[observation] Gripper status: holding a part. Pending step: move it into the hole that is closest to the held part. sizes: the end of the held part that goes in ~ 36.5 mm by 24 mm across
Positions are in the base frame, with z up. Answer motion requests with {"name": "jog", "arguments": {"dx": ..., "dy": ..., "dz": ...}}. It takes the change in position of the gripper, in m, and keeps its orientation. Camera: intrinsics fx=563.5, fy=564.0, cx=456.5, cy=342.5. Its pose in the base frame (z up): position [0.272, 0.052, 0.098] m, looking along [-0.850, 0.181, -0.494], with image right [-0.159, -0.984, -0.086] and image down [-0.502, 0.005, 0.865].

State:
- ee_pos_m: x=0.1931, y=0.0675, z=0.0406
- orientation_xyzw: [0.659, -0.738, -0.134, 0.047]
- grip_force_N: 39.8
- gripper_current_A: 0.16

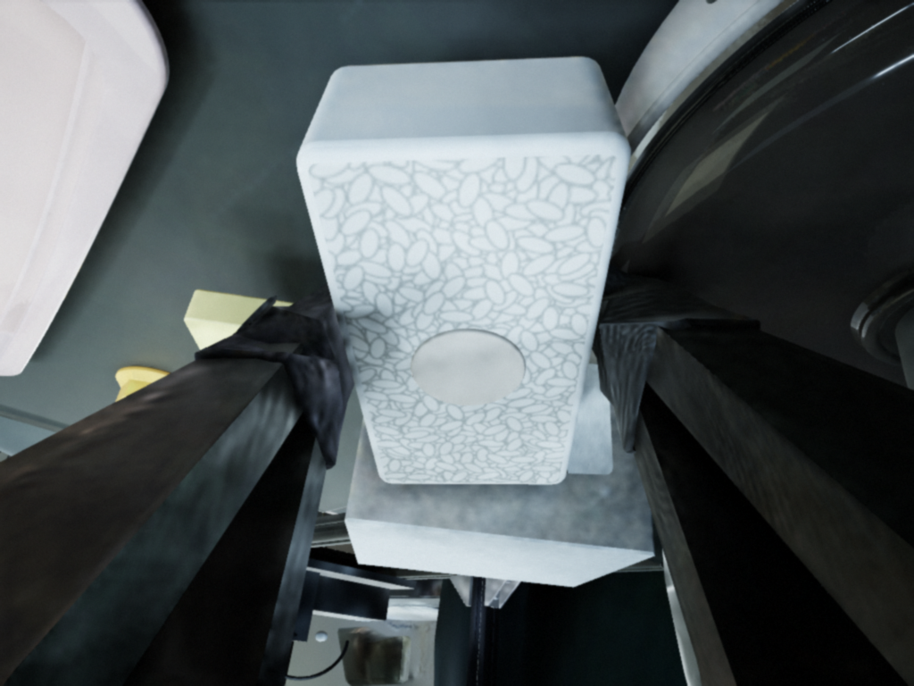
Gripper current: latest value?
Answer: 0.16 A

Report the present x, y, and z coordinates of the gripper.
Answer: x=0.1931, y=0.0675, z=0.0406

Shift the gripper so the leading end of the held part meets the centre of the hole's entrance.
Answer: {"name": "jog", "arguments": {"dx": -0.0140, "dy": -0.0097, "dz": -0.0126}}
